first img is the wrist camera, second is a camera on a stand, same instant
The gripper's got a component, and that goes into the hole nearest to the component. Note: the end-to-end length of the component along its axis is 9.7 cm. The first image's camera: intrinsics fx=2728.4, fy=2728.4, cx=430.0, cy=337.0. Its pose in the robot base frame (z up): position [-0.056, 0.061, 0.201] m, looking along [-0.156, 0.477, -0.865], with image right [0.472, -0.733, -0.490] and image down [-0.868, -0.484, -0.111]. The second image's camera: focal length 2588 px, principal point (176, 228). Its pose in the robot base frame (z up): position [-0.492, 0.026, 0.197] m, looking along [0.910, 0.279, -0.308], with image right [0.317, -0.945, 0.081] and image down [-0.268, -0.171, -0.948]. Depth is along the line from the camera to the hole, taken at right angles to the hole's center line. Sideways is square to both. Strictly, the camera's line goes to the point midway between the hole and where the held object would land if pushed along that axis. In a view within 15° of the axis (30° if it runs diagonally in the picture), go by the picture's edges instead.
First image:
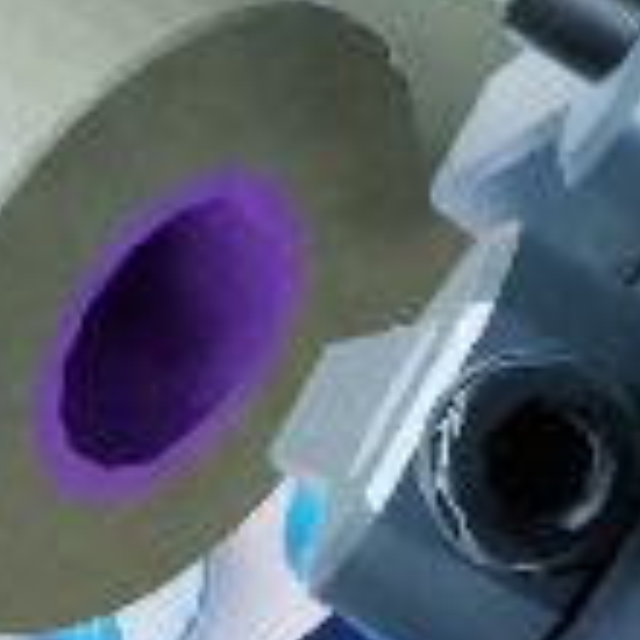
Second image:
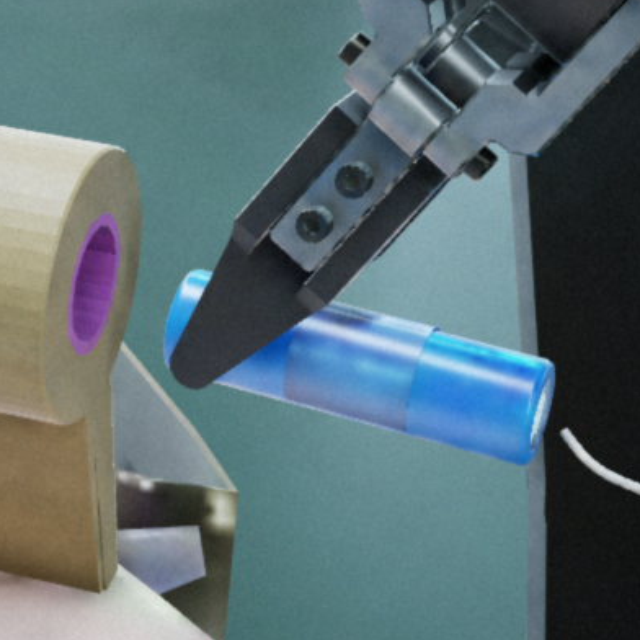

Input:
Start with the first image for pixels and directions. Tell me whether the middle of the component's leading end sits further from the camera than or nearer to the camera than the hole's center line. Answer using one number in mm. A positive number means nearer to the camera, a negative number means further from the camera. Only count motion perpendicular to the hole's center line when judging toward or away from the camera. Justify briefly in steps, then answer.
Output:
The first image: leading end at (368, 462), hole at (178, 334)
The second image: leading end at (181, 318), hole at (94, 286)
Let g be the gap along the axis, d the offset away from the first image's camera, and s the offset downward in the first image
s ≈ -0.3 mm
In the first image it looks 15.1 mm out along the axis: 0.84 g + 0.54 d = 15.1
In the second image it looks 2.7 mm across the axis (down is positive): 0.99 d + 0.12 s = 2.7
Solving: g = 16.2 mm, d = 2.8 mm
So: -2.8
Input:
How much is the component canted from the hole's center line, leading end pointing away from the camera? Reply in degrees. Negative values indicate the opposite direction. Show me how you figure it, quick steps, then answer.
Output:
Leading end at (368, 462)
10 mm back along its center line: (482, 546)
If it were straight, that would be at (481, 541)
The difference has a component of 4.3 px further from the camera
At about 6.63 px/mm, that's 4.3 / 6.63 = 0.6 mm
Its rear end leans asin(0.6 / 10) = 3° that way, so its leading end points nearer to the camera
So: -3
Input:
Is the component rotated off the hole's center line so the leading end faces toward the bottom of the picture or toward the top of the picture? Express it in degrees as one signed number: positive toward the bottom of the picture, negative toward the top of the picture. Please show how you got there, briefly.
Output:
Leading end at (368, 462)
10 mm back along its center line: (482, 546)
If it were straight, that would be at (481, 541)
The difference has a component of 4.2 px toward the bottom of the picture
At about 15.57 px/mm, that's 4.2 / 15.57 = 0.3 mm
Its rear end leans asin(0.3 / 10) = 2° that way, so its leading end points toward the top of the picture
So: -2
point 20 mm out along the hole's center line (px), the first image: (392, 484)
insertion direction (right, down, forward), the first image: [-0.73, -0.48, 0.48]
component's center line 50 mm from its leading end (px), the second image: (461, 393)
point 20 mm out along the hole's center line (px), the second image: (204, 307)
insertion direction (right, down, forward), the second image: [-0.94, -0.17, 0.28]
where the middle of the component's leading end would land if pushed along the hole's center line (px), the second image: (92, 301)
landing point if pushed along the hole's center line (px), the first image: (198, 343)
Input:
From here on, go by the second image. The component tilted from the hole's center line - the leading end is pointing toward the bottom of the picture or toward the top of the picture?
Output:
up
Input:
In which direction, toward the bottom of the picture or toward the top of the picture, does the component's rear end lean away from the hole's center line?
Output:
down
